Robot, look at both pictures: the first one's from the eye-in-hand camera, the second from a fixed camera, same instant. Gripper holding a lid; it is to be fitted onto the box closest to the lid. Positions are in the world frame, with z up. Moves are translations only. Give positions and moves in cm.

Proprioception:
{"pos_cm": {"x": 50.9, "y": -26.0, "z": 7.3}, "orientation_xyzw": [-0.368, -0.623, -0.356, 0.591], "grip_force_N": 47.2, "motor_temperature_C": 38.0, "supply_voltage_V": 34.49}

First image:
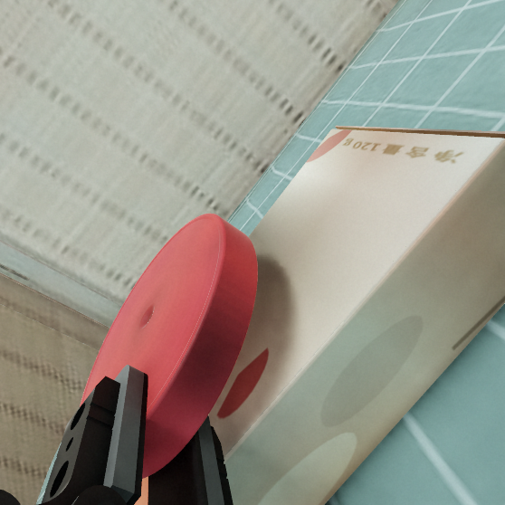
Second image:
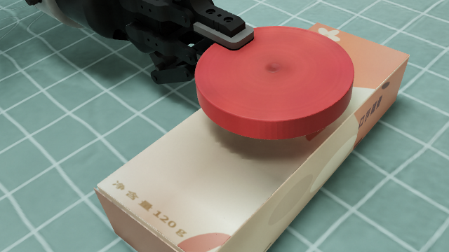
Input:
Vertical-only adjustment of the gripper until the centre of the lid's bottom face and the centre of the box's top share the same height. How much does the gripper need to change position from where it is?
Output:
{"x": 0.0, "y": 0.0, "z": -1.9}
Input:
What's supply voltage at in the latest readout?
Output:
34.49 V
